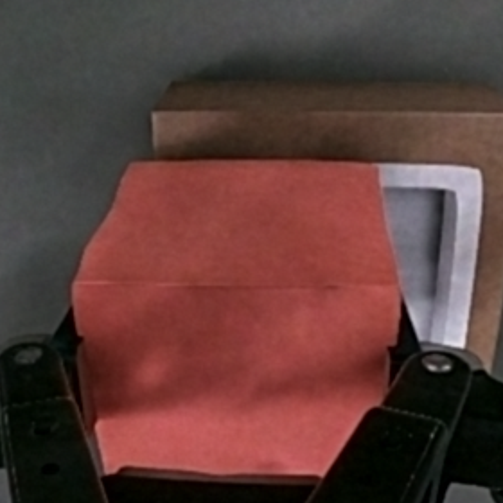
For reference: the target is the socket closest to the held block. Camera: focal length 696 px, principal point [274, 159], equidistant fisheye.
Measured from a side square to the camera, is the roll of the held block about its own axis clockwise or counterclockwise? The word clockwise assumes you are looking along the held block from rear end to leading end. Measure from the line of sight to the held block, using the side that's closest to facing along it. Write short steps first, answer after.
Across its leading end, its midline runs from [135, 263] to [378, 265]
Square to the camera, that would run from [135, 256] to [377, 272]
So it's rolled about 4° counterclockwise
Answer: Counterclockwise

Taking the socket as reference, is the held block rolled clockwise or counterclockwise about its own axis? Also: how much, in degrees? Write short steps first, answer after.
Across its leading end, its midline runs from [135, 263] to [378, 265]
Matched to the socket, that would run from [135, 263] to [378, 265]
So it's rolled about 0°
Answer: 0°

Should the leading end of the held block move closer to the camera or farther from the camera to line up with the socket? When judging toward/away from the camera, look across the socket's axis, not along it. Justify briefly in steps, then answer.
Leading end at [256, 265], socket at [336, 289]
Gap along the axis ≈ 5.8 mm
Pushed straight in, it lands at [257, 255]
Its miss has a component of 38.8 px closer to the camera
Scale that way ≈ 3.17 px/mm
Offset = 38.8 / 3.17 = 12.2 mm
Answer: Farther

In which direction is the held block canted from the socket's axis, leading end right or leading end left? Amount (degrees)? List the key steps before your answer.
Leading end at [256, 265]
50 mm back along its center line: [248, 385]
If it were straight, that would be at [251, 377]
The difference has a component of 4.1 px left
At about 4.89 px/mm, that's 4.1 / 4.89 = 0.8 mm
Its rear end leans asin(0.8 / 50) = 1° that way, so its leading end points right
Answer: Right, 1°

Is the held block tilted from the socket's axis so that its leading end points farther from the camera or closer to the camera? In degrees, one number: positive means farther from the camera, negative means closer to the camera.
-2

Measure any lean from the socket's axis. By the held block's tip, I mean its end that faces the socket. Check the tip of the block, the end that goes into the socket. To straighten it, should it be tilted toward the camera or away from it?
Away from it

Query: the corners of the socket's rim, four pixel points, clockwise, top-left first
[215, 186], [462, 185], [439, 374], [222, 377]

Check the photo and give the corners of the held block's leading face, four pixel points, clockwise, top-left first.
[126, 158], [386, 160], [370, 356], [145, 353]

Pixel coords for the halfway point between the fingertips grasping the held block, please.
[248, 315]

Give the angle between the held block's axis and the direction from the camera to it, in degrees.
30°

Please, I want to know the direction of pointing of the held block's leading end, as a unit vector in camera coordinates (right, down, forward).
[0.01, -0.36, 0.93]

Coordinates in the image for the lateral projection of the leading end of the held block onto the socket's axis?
[338, 299]
